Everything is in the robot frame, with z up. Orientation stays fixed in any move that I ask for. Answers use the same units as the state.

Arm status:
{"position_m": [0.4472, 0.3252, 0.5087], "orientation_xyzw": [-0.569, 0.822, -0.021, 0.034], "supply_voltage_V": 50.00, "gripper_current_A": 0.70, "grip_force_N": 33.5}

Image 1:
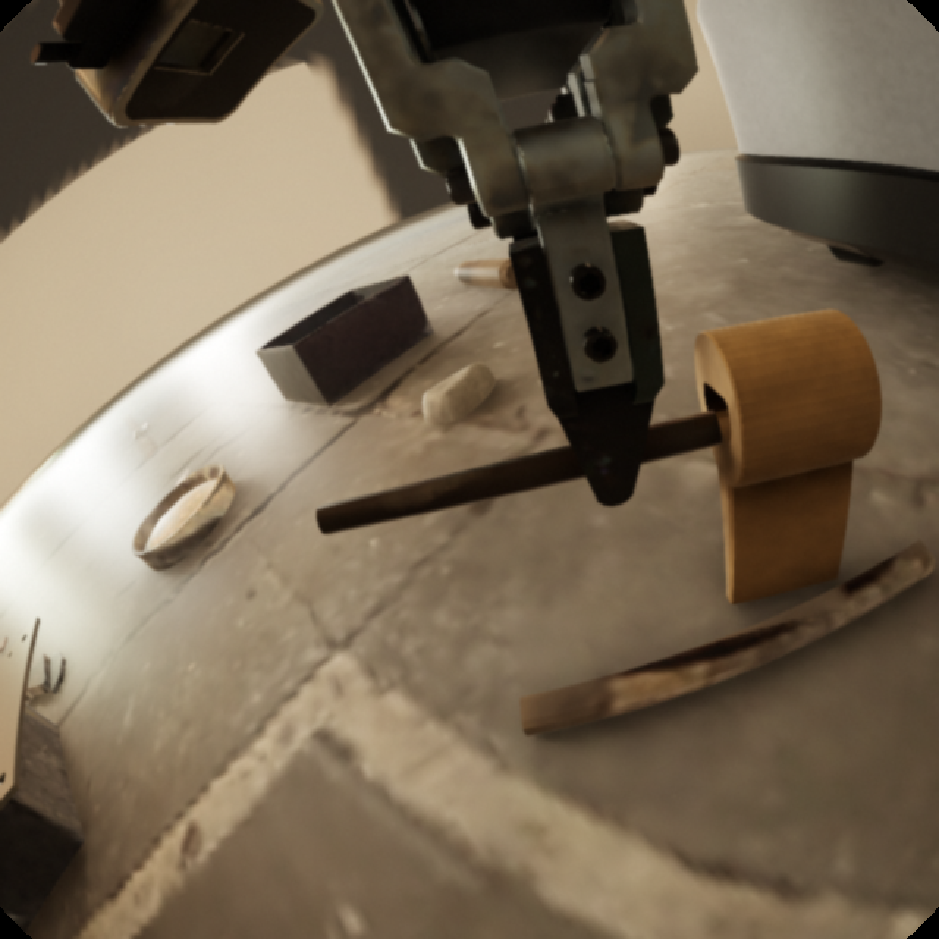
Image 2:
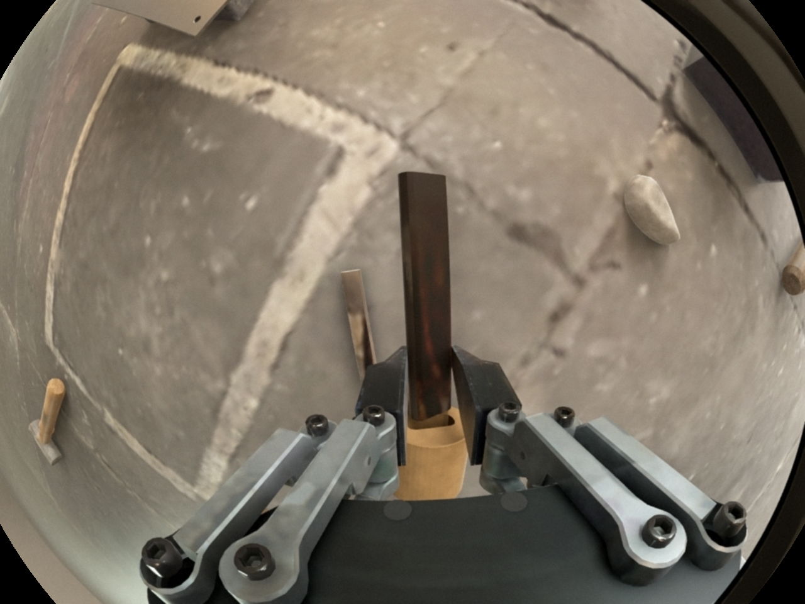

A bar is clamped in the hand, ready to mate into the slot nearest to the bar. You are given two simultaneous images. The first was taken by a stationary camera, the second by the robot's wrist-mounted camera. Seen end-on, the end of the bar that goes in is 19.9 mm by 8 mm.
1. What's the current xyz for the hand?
[0.4472, 0.3252, 0.5087]
